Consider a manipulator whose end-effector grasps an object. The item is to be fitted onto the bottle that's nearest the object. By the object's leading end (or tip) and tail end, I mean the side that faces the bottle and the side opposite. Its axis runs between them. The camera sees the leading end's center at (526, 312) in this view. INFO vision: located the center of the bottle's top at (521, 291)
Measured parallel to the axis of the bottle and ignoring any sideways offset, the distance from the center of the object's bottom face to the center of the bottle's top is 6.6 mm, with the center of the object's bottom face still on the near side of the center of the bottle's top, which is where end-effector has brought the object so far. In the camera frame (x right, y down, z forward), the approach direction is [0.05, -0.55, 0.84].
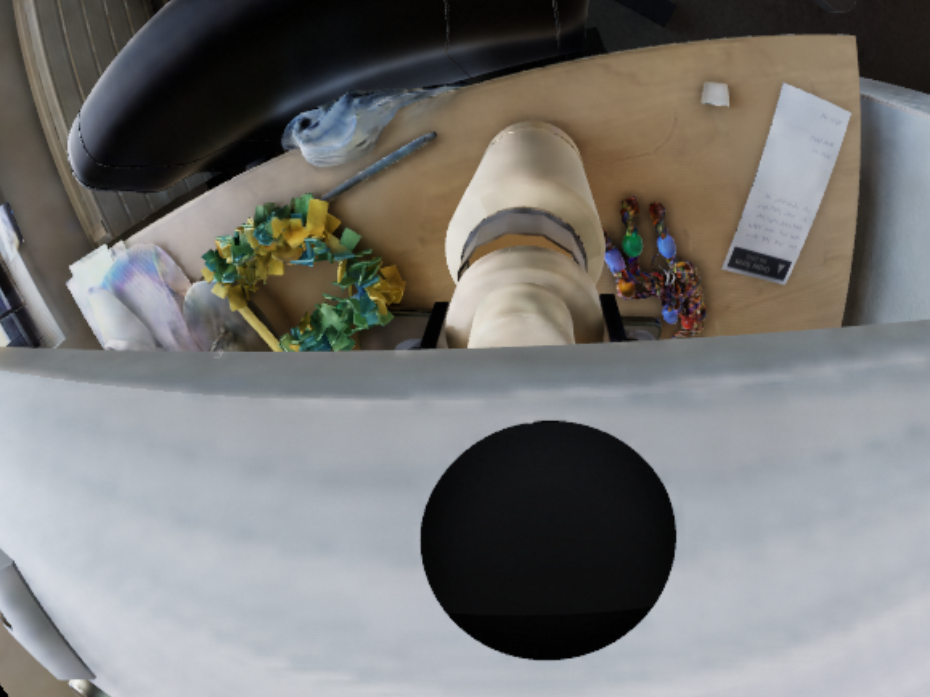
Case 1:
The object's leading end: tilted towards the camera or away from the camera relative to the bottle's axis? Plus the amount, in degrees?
Away, 1°
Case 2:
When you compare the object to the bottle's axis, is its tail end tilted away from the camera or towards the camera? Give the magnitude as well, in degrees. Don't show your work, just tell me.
Towards, 1°
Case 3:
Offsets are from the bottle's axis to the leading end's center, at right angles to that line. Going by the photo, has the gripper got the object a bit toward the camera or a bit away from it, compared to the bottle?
A bit away from the camera, 7.0 mm.
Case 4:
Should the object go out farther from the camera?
No
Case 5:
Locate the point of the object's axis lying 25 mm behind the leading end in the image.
(524, 343)
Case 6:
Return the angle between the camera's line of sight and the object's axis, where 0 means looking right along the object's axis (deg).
33°
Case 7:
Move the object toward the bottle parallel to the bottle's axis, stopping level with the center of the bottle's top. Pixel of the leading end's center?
(526, 304)
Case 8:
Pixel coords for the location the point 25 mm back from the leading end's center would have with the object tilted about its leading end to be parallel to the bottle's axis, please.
(523, 344)
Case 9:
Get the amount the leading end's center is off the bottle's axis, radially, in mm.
7.5 mm
